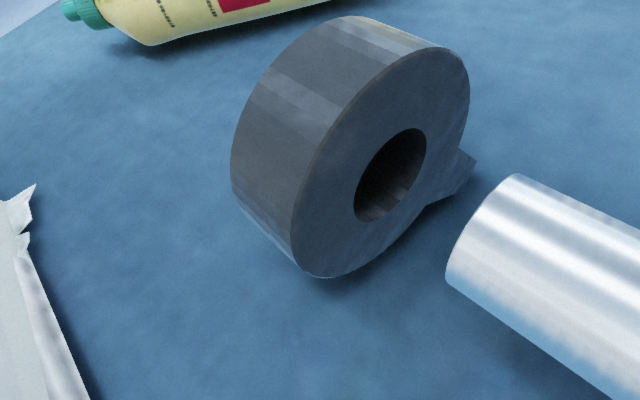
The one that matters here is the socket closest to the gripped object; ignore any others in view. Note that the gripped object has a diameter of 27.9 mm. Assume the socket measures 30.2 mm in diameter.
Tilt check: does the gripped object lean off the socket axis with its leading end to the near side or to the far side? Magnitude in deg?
1° to the far side
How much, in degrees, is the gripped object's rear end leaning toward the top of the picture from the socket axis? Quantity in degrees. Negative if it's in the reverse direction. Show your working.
Leading end at (483, 230)
20 mm back along its center line: (578, 285)
If it were straight, that would be at (575, 289)
The difference has a component of 4.6 px toward the top of the picture
At about 5.34 px/mm, that's 4.6 / 5.34 = 0.9 mm
Its rear end leans asin(0.9 / 20) = 3° that way, so its leading end points toward the bottom of the picture
Answer: 3
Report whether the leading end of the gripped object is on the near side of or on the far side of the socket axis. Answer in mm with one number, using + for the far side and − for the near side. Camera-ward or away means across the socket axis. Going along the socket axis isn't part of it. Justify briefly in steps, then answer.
Leading end at (483, 230), socket at (391, 177)
Gap along the axis ≈ 30.9 mm
Pushed straight in, it lands at (378, 162)
Its miss has a component of 18.6 px to the near side
Scale that way ≈ 1.71 px/mm
Offset = 18.6 / 1.71 = 10.9 mm
Answer: -10.9
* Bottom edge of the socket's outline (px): (361, 221)
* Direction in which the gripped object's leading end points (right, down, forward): [-0.67, -0.48, 0.56]
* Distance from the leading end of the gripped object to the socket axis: 11.0 mm
